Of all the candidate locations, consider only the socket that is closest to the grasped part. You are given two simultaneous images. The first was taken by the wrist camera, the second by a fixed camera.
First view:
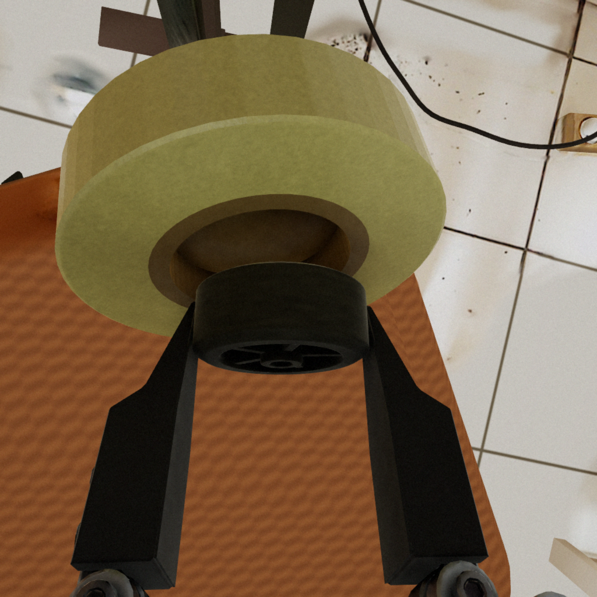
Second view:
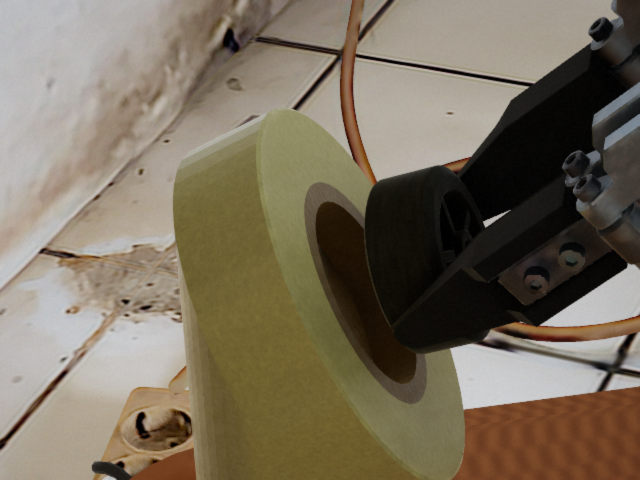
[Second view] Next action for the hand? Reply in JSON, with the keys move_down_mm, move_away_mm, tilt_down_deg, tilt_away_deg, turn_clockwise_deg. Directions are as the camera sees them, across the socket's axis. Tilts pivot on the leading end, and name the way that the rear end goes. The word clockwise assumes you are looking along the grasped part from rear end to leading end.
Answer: {"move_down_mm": 2.2, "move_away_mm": -3.1, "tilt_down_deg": -11, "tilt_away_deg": 4, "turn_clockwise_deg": 0}
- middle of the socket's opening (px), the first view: [262, 266]
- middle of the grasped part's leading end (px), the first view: [281, 288]
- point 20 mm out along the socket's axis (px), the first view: [274, 338]
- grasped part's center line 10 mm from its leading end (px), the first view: [281, 327]
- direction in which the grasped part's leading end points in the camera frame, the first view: [-0.01, -0.94, 0.35]
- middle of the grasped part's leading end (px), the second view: [393, 269]
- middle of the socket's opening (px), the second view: [367, 292]
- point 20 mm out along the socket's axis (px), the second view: [443, 256]
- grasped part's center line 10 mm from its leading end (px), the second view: [433, 259]
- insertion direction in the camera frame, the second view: [-0.86, 0.41, 0.32]
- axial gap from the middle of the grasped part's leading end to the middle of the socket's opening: 7.1 mm
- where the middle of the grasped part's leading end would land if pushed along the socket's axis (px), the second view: [366, 281]
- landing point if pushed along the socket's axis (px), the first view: [277, 263]
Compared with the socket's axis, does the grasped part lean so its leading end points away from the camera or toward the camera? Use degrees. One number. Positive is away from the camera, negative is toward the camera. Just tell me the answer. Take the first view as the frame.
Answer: -6.7
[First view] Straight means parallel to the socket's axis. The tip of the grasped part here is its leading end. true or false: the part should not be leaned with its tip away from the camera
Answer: false
